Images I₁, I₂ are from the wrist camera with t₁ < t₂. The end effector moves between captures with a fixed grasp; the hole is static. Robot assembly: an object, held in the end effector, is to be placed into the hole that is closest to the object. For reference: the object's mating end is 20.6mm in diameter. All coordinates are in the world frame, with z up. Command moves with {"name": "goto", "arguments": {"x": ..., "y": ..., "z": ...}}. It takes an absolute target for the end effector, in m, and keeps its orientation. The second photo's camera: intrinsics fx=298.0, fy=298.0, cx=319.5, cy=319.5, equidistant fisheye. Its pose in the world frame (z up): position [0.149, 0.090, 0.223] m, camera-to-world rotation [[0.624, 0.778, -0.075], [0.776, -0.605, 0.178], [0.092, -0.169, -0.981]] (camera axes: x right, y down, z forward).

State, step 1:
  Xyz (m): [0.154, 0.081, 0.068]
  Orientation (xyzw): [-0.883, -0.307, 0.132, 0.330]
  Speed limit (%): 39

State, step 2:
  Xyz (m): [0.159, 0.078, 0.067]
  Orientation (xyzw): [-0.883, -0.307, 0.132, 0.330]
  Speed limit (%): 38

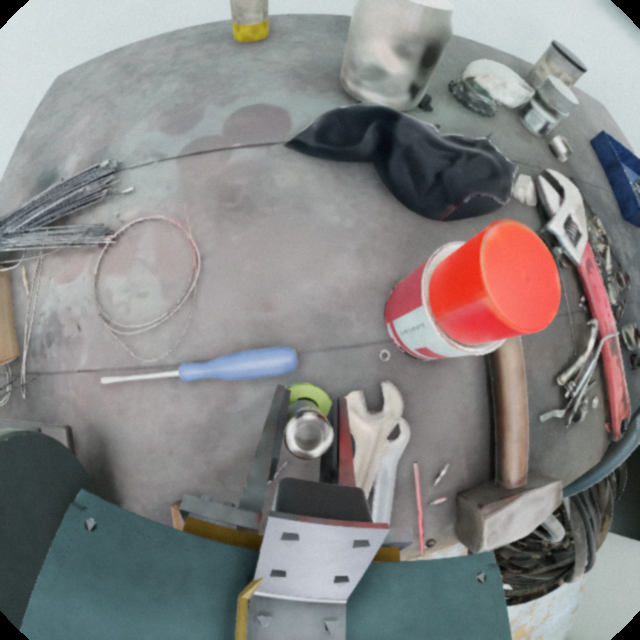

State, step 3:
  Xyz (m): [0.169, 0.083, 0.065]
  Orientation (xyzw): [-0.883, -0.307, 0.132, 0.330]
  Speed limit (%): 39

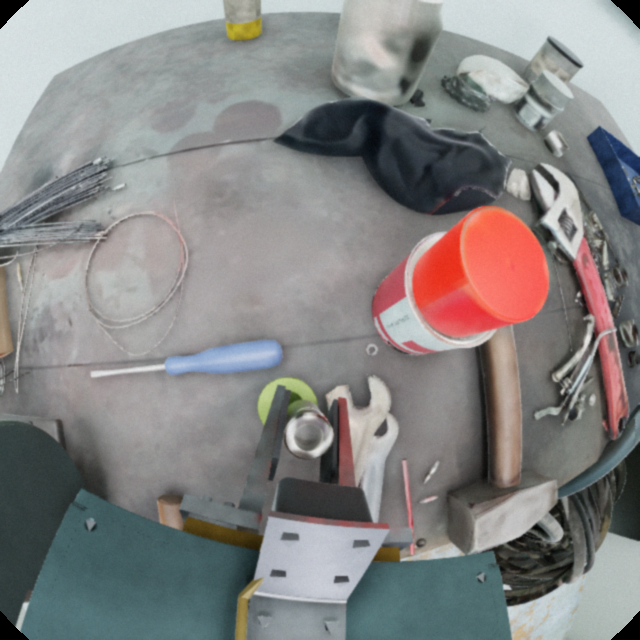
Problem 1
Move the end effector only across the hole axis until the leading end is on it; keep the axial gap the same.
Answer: {"name": "goto", "arguments": {"x": 0.161, "y": 0.078, "z": 0.065}}
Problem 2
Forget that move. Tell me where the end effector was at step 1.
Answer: [0.154, 0.081, 0.068]
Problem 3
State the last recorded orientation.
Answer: [-0.883, -0.307, 0.132, 0.330]
